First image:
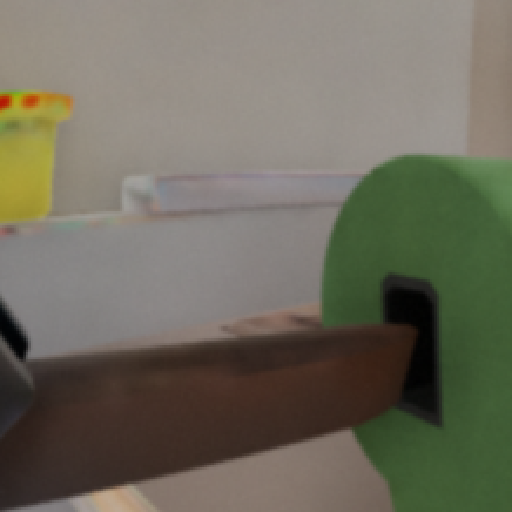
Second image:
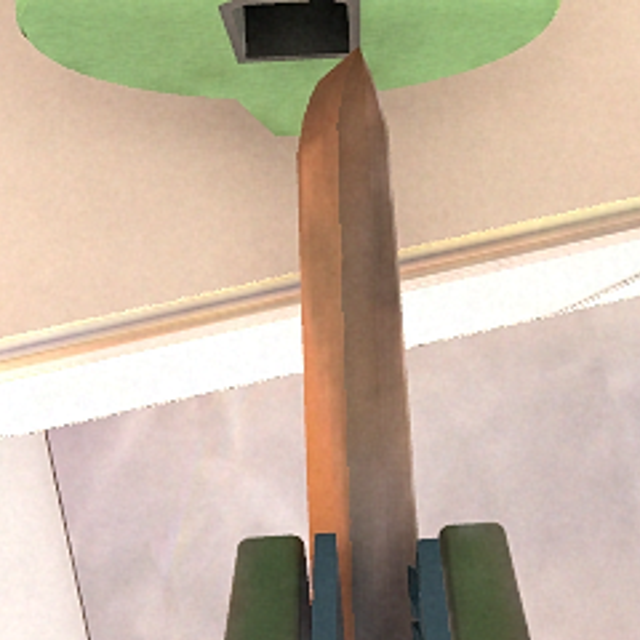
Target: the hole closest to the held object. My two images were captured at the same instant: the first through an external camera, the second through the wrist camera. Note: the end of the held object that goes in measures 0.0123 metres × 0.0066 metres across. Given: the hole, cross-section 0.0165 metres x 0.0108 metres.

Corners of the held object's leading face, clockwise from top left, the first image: (416, 320), (423, 327), (402, 403), (396, 396)
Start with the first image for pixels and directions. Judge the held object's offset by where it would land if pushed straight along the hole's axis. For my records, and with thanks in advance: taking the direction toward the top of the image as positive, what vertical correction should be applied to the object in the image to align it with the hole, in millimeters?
+1.9 mm
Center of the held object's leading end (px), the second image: (338, 63)
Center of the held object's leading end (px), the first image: (409, 363)
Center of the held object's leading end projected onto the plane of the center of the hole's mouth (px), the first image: (428, 358)
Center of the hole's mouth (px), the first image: (409, 348)
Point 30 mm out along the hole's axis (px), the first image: (199, 395)
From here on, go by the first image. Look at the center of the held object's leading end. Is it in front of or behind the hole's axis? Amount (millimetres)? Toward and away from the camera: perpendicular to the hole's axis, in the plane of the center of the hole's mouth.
In front, 3.7 mm
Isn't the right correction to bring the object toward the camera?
No
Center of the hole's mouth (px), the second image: (294, 30)
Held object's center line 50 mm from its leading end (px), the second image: (365, 573)
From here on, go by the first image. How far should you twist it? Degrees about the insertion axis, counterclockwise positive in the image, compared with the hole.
+22.5
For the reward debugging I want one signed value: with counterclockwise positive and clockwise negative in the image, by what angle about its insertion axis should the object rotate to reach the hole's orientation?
22.5°
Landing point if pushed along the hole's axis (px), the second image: (336, 30)
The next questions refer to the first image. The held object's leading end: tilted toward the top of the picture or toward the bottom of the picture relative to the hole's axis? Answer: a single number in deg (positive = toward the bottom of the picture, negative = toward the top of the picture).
+2.3
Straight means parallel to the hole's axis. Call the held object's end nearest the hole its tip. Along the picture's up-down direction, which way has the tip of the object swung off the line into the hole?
Downward
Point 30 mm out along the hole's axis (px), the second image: (312, 338)
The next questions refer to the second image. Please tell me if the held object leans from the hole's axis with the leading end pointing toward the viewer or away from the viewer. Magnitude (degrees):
Away, 2.3°
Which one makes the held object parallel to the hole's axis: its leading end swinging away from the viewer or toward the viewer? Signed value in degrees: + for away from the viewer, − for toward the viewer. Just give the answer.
-2.3
